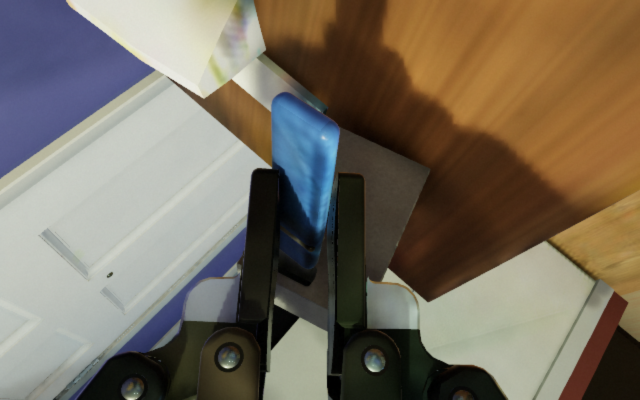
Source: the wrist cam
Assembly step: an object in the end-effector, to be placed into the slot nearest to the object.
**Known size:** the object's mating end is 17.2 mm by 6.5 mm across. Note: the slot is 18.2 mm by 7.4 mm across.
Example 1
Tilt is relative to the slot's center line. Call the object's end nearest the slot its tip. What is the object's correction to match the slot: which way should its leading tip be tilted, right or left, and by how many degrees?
Left, 2 degrees
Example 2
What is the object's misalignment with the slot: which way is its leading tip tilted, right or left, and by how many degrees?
Right, 2 degrees
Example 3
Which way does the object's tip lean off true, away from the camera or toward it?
Toward
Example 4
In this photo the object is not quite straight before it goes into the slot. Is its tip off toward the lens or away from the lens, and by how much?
Toward the lens, 10°
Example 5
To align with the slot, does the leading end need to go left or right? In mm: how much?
0.5 mm left
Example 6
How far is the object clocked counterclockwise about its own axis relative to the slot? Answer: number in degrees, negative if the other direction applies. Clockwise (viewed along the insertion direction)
-15
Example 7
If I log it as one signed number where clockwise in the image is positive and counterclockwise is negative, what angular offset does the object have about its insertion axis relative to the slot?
15°
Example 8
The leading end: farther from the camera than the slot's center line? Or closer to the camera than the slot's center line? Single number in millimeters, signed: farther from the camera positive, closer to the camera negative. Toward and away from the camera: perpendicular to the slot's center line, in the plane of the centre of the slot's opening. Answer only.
-0.2
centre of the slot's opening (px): (290, 266)
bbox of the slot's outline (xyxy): [260, 244, 319, 288]
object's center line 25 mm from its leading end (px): (298, 203)
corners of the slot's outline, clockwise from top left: (271, 244), (319, 269), (309, 288), (260, 263)
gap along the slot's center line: 13.6 mm
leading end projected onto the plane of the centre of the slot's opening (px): (291, 267)
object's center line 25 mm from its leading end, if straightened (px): (299, 218)
